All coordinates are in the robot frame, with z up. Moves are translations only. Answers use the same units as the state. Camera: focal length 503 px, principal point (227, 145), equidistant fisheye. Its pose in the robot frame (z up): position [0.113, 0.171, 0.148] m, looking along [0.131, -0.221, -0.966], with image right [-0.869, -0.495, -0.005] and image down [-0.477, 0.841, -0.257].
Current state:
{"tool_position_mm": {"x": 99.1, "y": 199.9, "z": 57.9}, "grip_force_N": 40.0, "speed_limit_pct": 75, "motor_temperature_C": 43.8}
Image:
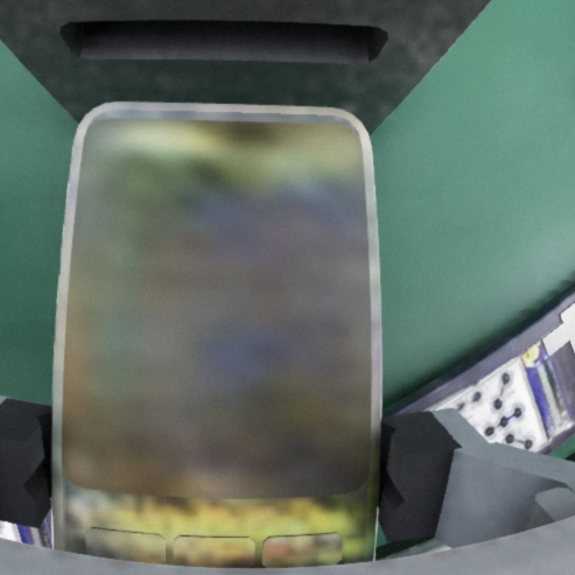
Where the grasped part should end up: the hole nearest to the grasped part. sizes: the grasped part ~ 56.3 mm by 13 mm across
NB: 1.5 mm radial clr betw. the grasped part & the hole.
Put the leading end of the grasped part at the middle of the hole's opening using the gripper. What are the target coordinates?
{"x": 103.8, "y": 191.6, "z": 69.3}
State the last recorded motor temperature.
43.8 C
